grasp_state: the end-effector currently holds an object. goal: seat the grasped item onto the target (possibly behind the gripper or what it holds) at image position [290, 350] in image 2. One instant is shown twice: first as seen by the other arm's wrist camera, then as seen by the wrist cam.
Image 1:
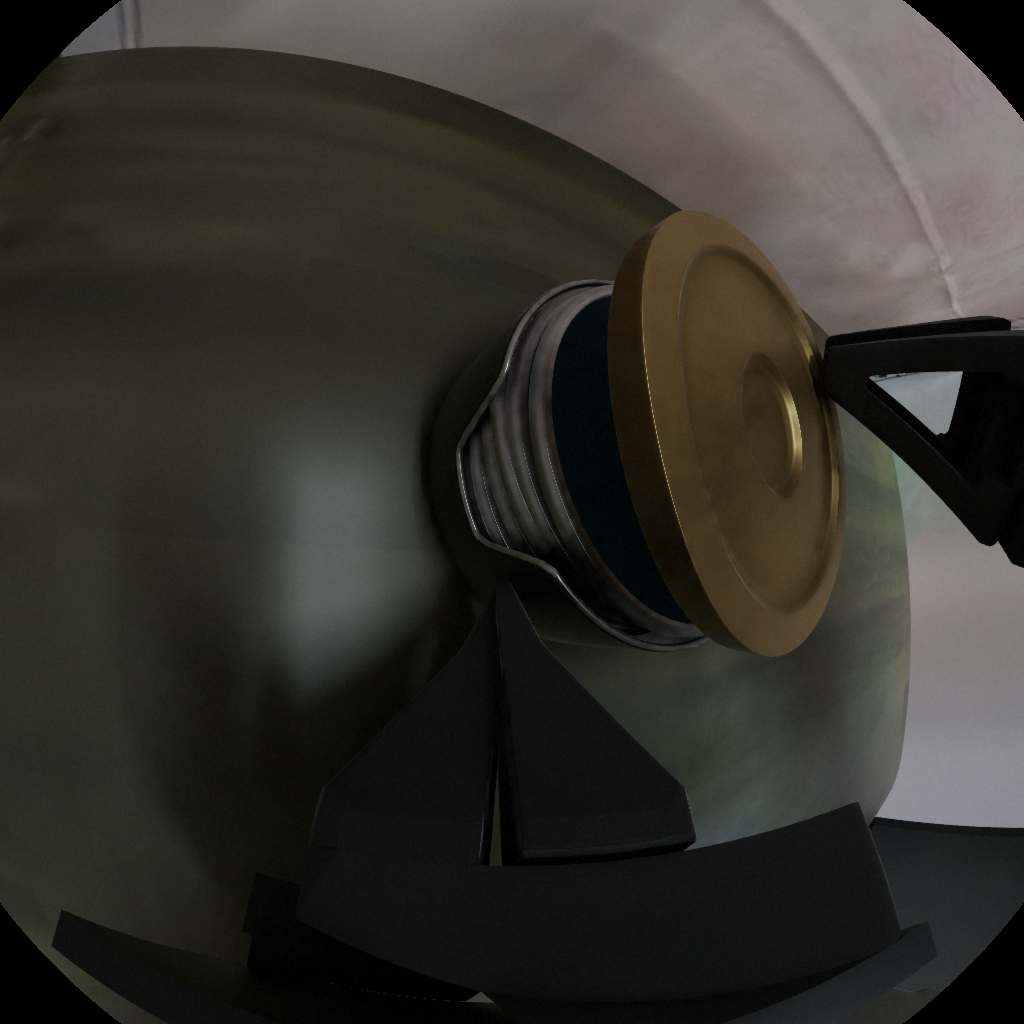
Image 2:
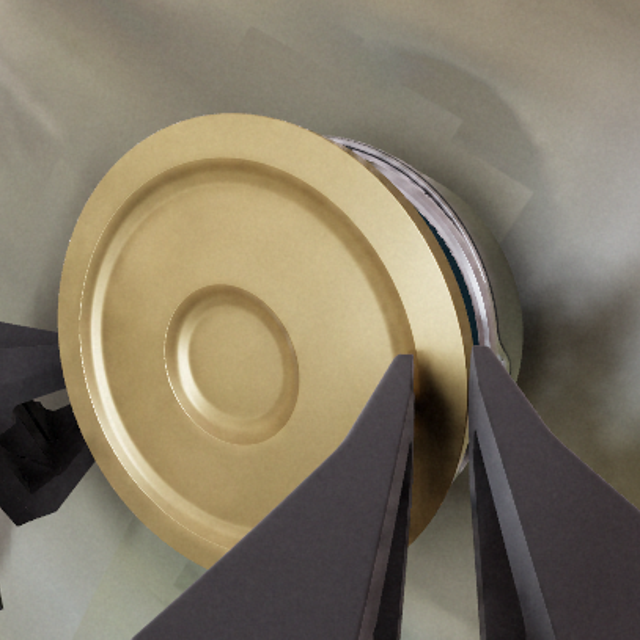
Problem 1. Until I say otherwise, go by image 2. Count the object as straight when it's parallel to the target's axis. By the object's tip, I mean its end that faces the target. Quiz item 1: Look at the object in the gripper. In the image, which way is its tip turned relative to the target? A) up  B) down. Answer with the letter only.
A
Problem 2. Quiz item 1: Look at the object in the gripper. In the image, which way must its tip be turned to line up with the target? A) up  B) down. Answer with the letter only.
B
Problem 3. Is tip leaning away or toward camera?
toward
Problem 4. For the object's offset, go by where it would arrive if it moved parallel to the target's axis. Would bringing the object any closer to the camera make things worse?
No
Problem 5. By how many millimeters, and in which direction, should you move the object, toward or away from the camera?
1 mm toward the camera
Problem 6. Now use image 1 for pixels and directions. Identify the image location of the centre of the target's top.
(693, 446)
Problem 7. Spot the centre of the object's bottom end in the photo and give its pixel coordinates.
(756, 428)
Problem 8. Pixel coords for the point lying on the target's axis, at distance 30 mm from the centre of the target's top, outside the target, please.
(783, 415)
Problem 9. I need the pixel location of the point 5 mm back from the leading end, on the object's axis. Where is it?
(773, 424)
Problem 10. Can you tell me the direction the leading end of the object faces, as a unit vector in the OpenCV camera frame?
[-0.53, 0.06, 0.84]
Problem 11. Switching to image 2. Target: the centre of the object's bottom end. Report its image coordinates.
(241, 361)
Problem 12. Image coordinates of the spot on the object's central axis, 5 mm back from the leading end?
(229, 365)
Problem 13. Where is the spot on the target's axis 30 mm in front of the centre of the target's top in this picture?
(225, 362)
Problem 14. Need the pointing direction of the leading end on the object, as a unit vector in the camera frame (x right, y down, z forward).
[0.31, -0.04, 0.95]
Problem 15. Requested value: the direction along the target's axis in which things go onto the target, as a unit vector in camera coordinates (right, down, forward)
[0.29, 0.08, 0.95]
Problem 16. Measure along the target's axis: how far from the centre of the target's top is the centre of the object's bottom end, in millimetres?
22 mm
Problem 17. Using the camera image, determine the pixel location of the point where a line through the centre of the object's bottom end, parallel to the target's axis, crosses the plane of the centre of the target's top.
(286, 352)
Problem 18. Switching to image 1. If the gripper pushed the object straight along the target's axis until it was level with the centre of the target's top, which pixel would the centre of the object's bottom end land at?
(692, 449)
